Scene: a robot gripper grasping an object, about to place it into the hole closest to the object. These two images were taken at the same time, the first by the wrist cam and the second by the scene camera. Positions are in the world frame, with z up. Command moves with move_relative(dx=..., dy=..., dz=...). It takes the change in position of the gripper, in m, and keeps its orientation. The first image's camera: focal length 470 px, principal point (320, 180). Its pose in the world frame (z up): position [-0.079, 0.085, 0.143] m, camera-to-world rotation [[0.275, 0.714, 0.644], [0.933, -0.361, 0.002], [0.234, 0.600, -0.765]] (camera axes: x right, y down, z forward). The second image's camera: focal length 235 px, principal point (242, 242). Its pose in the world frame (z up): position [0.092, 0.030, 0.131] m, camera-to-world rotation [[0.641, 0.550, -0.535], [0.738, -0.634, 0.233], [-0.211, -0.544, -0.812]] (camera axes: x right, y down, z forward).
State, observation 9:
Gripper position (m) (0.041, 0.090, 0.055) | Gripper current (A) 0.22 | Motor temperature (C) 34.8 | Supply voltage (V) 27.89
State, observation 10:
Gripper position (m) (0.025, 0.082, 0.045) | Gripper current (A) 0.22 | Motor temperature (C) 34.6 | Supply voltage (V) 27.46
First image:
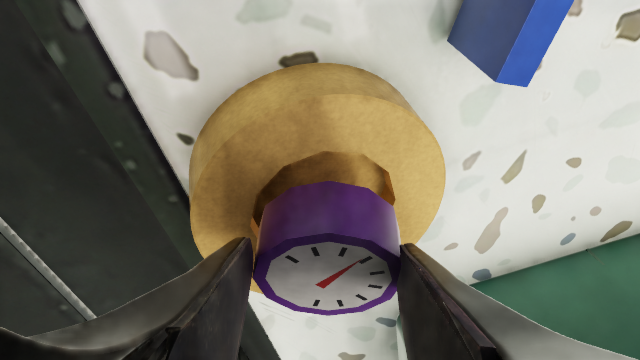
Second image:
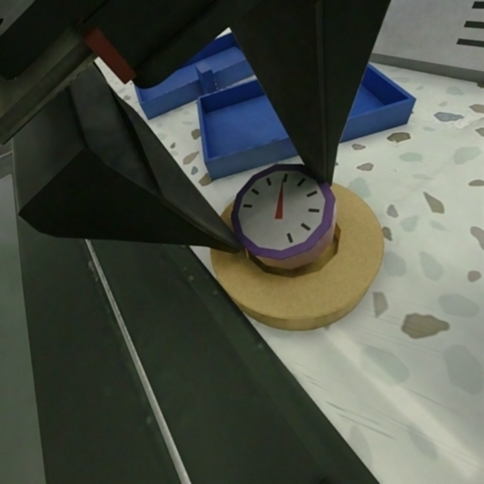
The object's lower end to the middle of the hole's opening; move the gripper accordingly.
move_relative(dx=0.001, dy=0.001, dz=-0.008)
